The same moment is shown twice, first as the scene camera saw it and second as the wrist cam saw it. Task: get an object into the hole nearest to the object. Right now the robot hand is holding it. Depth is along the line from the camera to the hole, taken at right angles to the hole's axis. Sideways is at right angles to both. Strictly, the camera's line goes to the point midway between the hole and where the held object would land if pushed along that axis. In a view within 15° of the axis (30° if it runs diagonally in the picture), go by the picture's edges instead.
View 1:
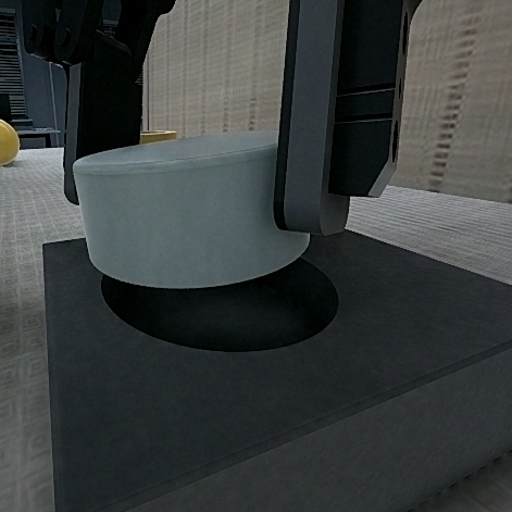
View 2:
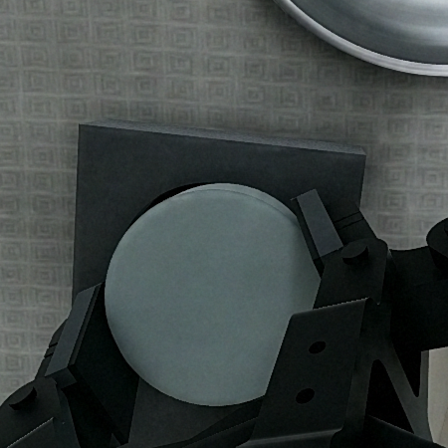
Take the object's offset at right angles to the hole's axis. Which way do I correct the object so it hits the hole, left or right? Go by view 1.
right
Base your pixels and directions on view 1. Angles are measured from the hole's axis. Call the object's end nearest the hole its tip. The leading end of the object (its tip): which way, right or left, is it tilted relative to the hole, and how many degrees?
Right, 6°
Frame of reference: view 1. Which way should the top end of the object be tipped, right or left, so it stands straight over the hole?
It should be tipped right.
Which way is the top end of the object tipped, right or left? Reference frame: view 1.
It's tipped left.
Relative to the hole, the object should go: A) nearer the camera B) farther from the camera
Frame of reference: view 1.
A
